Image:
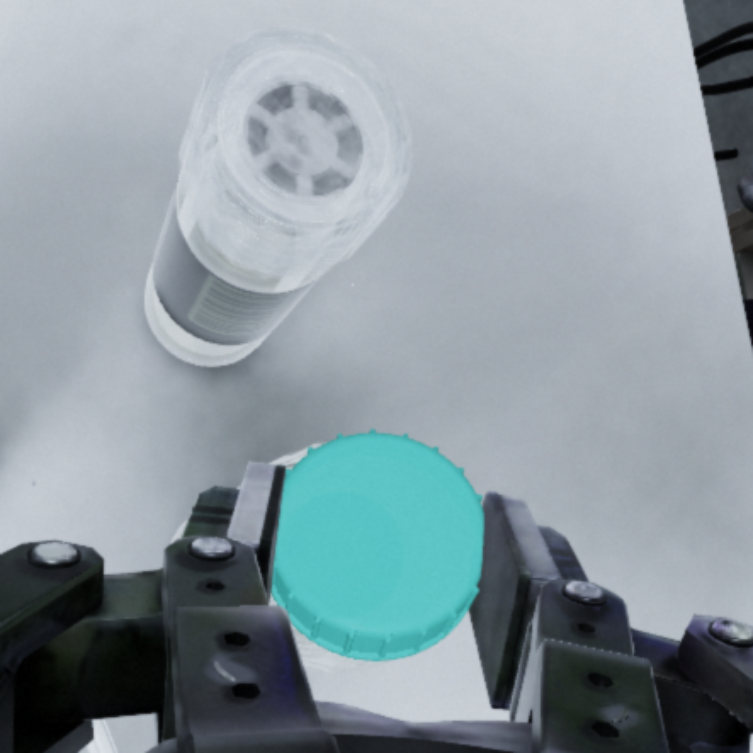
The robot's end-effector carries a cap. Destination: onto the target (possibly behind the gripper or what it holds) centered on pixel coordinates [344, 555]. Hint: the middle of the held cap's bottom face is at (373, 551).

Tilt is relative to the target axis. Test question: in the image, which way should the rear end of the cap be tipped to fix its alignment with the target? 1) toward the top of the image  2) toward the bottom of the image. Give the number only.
2
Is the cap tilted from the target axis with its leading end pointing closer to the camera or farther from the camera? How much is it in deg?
Farther, 10°
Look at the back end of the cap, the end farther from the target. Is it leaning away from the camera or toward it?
Toward it
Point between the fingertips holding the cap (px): (376, 534)
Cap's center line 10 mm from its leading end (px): (379, 530)
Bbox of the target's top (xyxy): [230, 440, 450, 674]
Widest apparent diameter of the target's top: 234 px
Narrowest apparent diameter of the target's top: 220 px
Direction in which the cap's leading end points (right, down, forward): [-0.14, 0.44, 0.89]
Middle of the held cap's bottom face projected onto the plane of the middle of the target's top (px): (342, 554)
